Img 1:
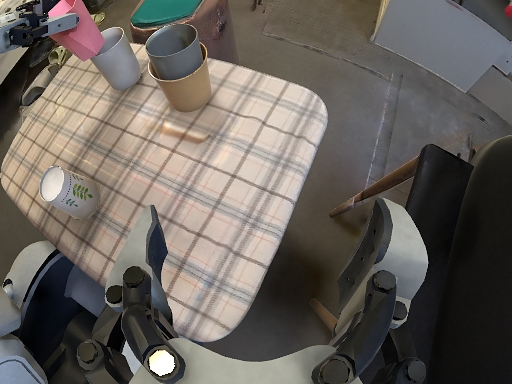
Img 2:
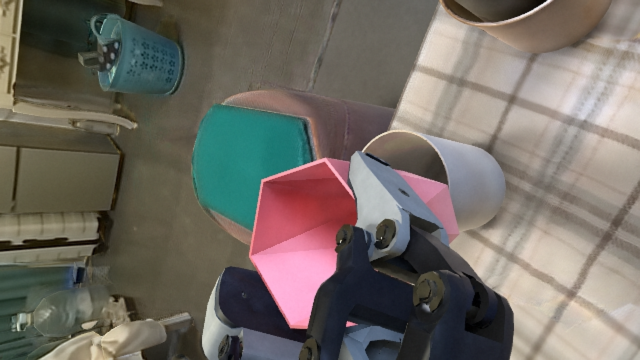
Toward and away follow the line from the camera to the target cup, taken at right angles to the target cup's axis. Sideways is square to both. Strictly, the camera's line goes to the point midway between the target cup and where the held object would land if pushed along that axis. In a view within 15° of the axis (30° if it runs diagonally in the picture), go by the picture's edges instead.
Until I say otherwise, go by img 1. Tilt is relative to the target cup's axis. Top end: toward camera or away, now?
toward

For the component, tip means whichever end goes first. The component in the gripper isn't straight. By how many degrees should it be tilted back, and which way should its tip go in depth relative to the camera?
2°, tip toward the camera

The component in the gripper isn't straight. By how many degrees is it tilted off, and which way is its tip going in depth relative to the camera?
2°, tip away from the camera

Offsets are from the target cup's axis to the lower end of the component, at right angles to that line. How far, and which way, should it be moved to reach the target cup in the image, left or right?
23.4 mm right

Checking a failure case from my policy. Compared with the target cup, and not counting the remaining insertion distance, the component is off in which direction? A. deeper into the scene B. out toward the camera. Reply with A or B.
B

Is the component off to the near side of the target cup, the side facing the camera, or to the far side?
near

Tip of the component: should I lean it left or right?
Left.

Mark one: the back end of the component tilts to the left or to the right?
left

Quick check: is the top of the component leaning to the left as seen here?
Yes.
